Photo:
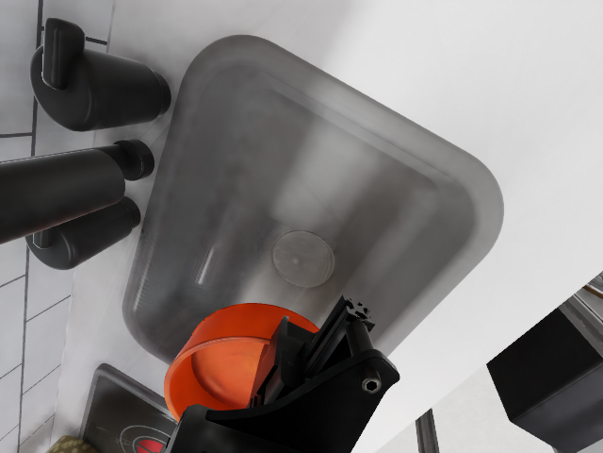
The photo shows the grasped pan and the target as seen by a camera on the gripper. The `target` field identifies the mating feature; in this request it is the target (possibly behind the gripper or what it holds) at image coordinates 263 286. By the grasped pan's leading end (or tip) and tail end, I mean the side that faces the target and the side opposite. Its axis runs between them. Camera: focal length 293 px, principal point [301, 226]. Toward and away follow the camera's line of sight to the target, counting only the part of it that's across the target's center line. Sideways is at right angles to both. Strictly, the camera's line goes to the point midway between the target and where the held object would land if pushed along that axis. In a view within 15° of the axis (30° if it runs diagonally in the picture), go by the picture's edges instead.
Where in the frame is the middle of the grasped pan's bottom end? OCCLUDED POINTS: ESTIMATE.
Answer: [258, 362]
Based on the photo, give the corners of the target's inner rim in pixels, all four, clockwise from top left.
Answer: [207, 34], [510, 205], [297, 436], [124, 332]
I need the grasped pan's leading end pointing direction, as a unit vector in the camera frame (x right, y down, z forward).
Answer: [0.02, -0.41, 0.91]
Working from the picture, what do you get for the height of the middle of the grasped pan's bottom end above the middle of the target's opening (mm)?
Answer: 25
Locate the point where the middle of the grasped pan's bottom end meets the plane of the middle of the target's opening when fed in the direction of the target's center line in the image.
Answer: [272, 332]
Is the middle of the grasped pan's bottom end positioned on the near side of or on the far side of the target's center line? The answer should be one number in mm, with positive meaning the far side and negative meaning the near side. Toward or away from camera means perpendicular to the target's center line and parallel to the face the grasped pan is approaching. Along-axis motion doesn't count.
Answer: 30
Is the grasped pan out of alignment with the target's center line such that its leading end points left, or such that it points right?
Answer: left
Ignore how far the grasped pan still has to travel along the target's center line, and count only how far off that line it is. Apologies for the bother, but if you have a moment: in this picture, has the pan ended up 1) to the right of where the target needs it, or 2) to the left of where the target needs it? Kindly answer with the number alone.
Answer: 1
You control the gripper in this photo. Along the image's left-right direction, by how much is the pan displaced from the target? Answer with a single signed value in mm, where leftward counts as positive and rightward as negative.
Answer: -19 mm
